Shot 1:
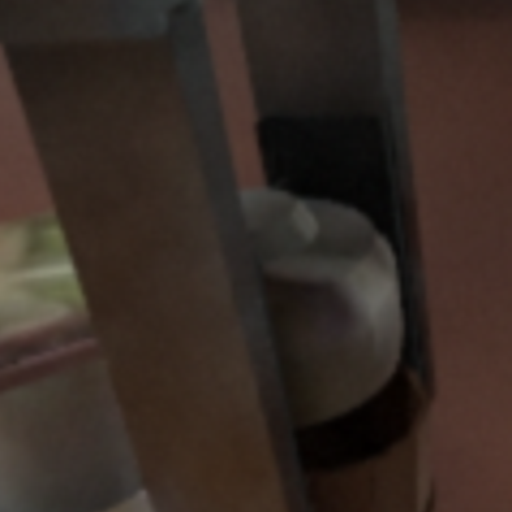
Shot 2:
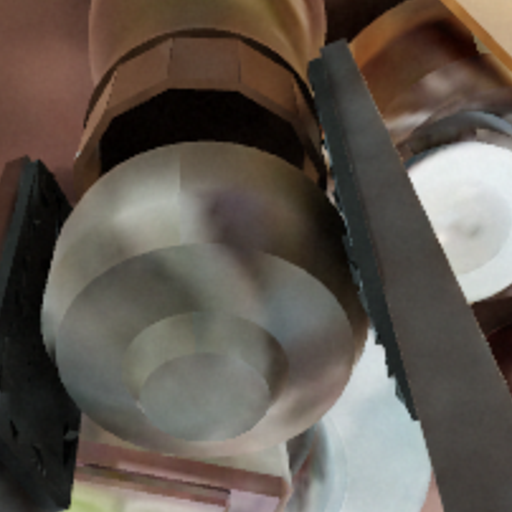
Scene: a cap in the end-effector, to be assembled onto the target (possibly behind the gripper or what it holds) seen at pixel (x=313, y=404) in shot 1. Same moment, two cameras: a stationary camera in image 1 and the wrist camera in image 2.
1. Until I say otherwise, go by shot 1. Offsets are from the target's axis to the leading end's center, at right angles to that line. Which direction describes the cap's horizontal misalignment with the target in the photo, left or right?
Left
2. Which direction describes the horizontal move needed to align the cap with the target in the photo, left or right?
Right
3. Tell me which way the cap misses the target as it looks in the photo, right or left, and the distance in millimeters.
Left, 6.1 millimeters
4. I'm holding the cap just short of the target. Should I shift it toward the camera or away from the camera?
I should shift it toward the camera.
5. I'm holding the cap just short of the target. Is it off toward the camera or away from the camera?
It's off away from the camera.
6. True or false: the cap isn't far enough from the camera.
False
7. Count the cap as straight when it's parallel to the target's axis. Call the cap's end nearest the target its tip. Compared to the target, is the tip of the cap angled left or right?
Right.
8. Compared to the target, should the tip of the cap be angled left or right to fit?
Left.
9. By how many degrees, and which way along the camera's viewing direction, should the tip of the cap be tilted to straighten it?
4° away from the camera
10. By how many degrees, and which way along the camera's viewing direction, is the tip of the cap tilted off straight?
4° toward the camera
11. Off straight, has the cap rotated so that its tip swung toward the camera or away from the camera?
Toward the camera
